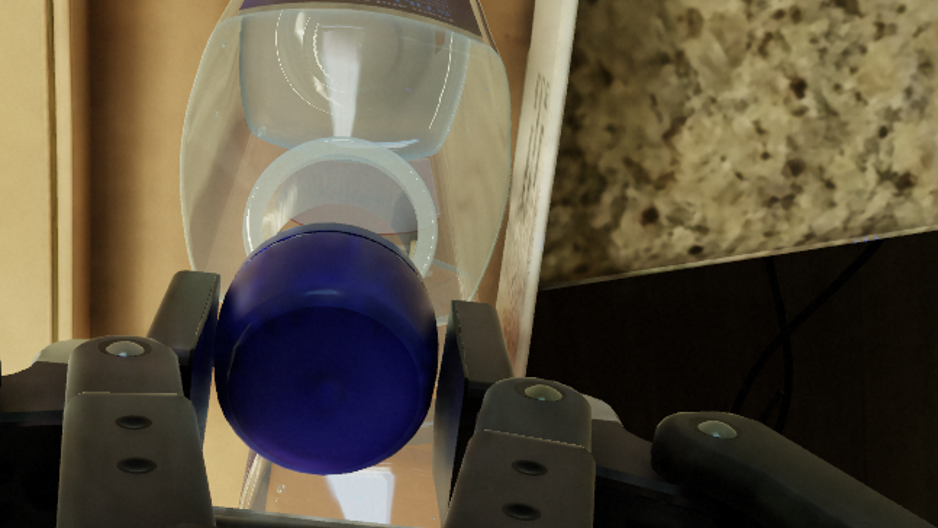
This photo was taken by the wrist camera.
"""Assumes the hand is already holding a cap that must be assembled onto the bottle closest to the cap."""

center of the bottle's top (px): (337, 273)
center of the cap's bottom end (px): (328, 313)
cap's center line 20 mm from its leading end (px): (324, 383)
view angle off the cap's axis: 28°
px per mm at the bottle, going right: 6.4
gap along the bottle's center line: 14.6 mm
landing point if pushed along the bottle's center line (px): (332, 275)
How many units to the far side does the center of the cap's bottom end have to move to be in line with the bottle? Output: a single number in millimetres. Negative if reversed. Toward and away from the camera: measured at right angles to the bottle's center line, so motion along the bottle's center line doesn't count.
-0.6
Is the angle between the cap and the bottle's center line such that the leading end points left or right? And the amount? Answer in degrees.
left, 1°
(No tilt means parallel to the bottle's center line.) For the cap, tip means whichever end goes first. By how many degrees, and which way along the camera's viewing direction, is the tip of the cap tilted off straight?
4° toward the camera
